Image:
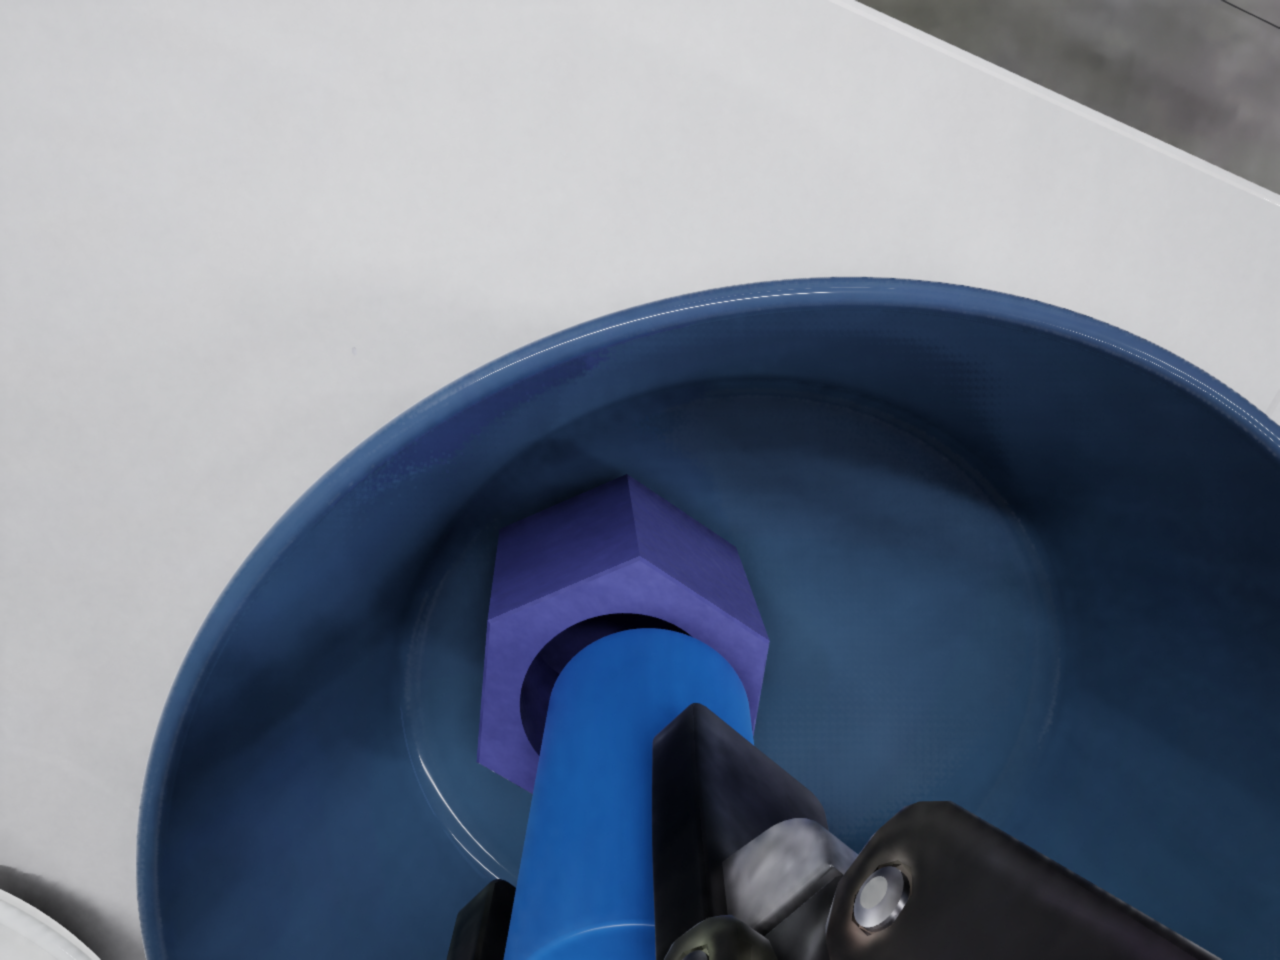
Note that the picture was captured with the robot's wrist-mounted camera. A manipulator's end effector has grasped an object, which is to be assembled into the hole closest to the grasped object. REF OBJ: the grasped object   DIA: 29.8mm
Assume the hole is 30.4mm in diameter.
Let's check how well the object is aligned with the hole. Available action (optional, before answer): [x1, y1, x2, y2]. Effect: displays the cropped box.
[360, 360, 960, 960]
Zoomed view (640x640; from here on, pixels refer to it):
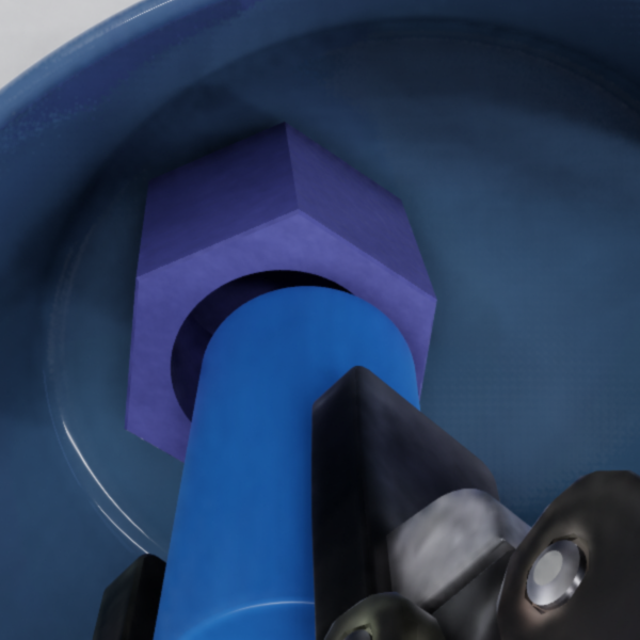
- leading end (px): (308, 379)
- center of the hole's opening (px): (279, 367)
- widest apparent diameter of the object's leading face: 214 px
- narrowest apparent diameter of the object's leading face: 184 px
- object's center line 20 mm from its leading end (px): (305, 467)
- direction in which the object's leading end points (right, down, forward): [0.02, -0.35, 0.94]

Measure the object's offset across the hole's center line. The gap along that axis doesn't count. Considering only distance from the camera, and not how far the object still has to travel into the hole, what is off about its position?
It is too far from the camera

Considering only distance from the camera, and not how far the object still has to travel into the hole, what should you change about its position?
Move it closer to the camera

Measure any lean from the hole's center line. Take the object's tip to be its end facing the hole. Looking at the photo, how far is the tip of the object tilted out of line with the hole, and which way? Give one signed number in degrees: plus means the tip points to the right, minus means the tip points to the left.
5°

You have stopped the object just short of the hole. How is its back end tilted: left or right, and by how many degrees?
Left, 5°
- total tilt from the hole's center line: 5 degrees
